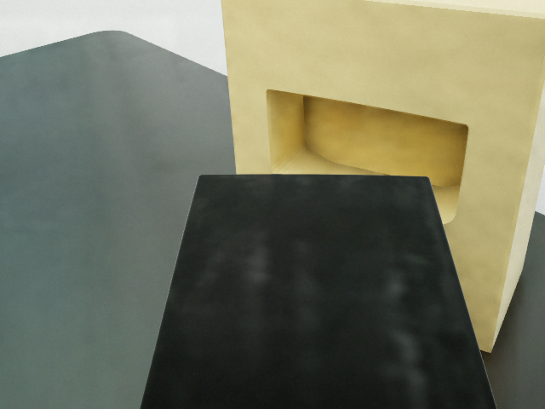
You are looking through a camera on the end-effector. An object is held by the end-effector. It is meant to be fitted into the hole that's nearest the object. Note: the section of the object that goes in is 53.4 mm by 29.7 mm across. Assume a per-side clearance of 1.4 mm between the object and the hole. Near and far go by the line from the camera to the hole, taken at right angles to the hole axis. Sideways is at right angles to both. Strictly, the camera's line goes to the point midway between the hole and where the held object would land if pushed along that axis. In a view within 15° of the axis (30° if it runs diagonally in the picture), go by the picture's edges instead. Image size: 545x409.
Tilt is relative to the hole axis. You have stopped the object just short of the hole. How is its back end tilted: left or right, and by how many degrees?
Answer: Right, 23°

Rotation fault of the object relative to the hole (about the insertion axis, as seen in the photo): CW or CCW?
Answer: CW

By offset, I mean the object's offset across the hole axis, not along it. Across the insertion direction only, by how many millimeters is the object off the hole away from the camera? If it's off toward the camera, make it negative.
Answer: +3.4 mm

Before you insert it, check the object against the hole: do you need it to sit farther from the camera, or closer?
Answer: Closer

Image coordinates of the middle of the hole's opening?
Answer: [358, 159]

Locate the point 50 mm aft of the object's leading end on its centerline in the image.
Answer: [312, 389]

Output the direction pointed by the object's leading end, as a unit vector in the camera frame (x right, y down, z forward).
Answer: [0.05, -0.57, 0.82]

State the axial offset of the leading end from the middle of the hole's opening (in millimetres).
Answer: 27.7 mm

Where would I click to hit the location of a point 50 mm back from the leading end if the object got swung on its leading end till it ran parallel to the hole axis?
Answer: [191, 361]

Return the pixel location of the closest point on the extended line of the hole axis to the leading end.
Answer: [312, 210]

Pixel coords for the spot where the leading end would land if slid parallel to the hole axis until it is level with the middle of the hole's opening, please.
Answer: [357, 172]
